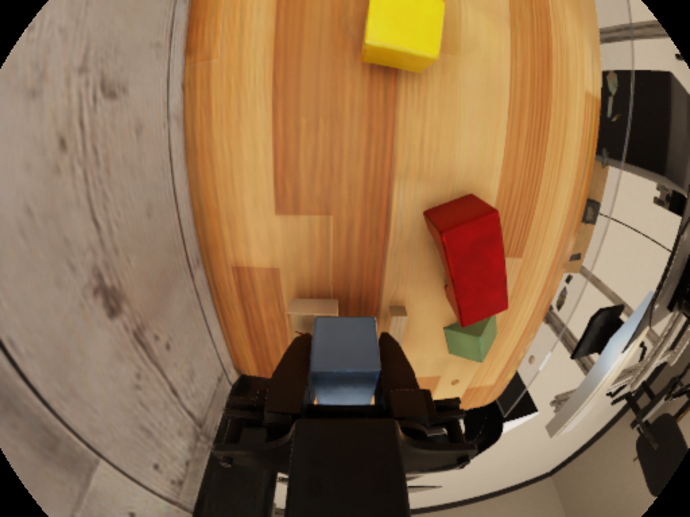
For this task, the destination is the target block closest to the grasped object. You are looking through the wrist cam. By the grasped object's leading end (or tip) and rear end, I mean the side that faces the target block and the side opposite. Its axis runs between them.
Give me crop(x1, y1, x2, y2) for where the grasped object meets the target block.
crop(260, 200, 470, 410)
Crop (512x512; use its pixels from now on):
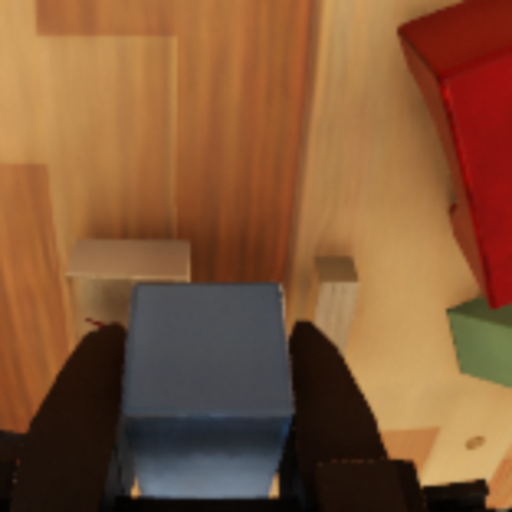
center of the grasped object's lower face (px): (204, 356)
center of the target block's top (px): (134, 367)
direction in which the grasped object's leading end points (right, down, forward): [0.00, -0.66, 0.75]
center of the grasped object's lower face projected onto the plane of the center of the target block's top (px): (204, 324)

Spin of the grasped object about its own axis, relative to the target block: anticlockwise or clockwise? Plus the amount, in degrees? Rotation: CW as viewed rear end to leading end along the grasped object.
0 deg

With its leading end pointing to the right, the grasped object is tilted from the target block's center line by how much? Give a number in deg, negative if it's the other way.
-1

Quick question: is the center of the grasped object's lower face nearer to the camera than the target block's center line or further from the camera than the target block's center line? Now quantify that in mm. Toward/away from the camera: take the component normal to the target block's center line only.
17 mm nearer

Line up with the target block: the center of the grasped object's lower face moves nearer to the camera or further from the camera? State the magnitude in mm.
17 mm further

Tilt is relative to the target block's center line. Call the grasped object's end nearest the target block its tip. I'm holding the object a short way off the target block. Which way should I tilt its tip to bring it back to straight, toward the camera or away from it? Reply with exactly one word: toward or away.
away

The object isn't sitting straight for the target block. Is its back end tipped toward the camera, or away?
Away
